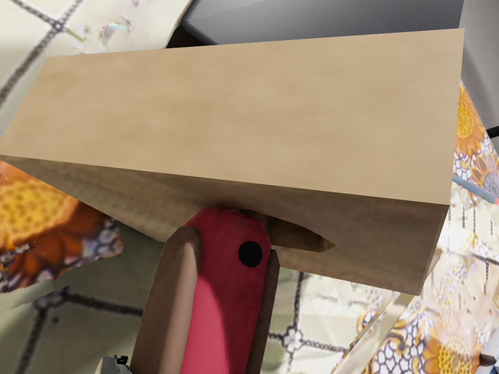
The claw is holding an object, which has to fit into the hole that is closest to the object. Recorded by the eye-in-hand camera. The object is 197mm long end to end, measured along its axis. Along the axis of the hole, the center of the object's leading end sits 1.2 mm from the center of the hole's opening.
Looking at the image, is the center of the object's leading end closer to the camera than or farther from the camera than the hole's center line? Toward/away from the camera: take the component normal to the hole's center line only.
closer
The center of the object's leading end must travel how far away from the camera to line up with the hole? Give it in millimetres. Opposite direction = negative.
+10.0
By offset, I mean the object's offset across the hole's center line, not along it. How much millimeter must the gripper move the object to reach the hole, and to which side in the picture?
12.2 mm to the right
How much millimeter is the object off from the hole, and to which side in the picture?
12.2 mm to the left
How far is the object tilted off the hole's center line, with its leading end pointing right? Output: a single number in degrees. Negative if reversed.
-3.9
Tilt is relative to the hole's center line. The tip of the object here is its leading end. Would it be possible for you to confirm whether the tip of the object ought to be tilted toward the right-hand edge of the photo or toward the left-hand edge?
It ought to be tilted toward the right-hand edge.
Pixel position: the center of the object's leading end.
[231, 216]
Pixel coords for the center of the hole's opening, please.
[272, 232]
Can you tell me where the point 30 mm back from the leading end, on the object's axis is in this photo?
[204, 335]
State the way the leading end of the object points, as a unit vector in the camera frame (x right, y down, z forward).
[0.20, -0.92, 0.33]
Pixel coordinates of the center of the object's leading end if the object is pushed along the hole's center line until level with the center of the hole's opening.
[232, 211]
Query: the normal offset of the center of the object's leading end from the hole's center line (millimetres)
15.8 mm
